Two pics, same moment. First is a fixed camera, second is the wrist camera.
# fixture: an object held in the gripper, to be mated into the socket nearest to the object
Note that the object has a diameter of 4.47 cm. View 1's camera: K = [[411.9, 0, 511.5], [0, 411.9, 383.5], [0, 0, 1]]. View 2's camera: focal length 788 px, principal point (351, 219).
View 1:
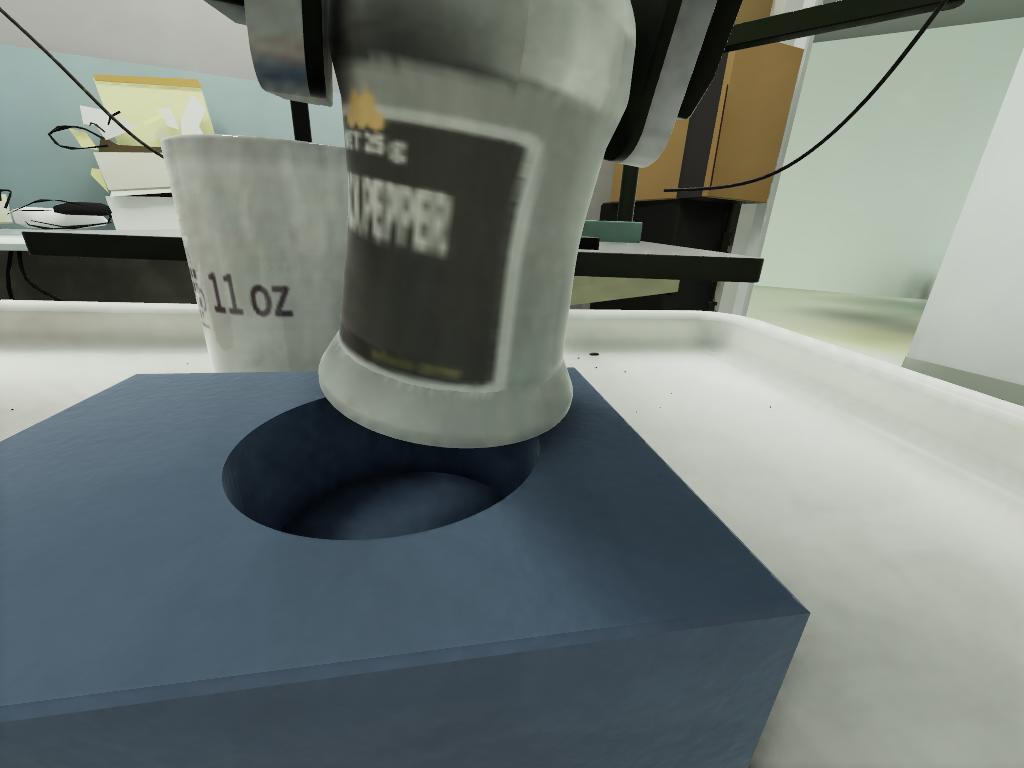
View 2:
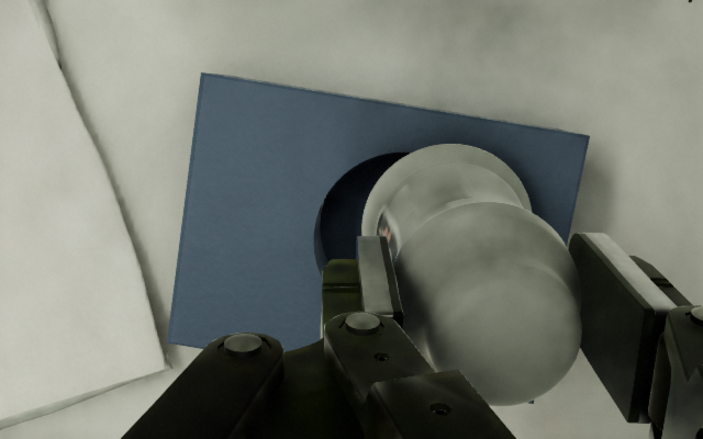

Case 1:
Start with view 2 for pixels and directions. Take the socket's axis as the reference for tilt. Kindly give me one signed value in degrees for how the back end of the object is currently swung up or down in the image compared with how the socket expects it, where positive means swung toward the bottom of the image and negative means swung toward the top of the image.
+8°

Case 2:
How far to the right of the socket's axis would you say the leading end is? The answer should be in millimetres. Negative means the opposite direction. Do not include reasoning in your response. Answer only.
11

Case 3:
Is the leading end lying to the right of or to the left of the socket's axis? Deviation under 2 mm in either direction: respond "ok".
right

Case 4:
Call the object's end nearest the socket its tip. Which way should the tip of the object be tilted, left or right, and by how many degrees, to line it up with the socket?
Right, 5 degrees

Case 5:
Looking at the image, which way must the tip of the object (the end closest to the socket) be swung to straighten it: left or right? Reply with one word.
right

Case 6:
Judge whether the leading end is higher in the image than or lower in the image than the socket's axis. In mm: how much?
higher, 6 mm

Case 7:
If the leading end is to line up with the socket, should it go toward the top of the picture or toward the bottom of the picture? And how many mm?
down, 6 mm
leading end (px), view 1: (451, 378)
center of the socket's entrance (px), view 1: (395, 437)
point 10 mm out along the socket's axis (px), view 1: (391, 383)
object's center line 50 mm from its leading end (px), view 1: (487, 42)
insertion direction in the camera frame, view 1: [-0.04, 0.93, 0.35]
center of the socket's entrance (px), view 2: (403, 242)
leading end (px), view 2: (446, 226)
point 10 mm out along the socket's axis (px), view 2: (404, 249)
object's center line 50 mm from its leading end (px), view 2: (485, 300)
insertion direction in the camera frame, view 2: [0.04, -0.16, 0.99]
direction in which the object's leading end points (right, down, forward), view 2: [-0.04, -0.29, 0.96]
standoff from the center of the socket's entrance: 8 mm
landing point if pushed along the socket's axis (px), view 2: (443, 221)
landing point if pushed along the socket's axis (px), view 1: (452, 416)
